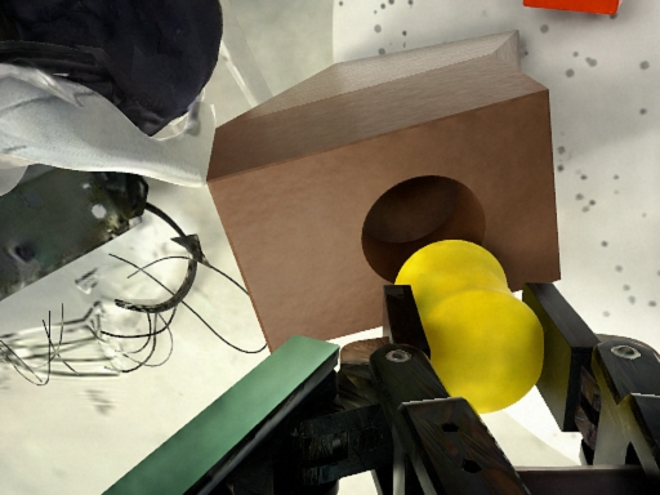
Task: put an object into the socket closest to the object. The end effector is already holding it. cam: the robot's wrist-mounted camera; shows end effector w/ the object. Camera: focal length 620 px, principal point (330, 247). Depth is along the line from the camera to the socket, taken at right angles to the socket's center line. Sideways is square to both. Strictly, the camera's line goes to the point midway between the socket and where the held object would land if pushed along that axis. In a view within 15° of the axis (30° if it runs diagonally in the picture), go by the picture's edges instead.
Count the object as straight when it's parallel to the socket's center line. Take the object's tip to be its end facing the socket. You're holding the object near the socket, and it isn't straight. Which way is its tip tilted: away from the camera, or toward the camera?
away
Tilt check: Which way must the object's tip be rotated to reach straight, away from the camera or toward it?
The tip must be rotated 14° toward the camera.
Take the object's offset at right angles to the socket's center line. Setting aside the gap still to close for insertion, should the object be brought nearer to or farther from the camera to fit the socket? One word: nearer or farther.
nearer
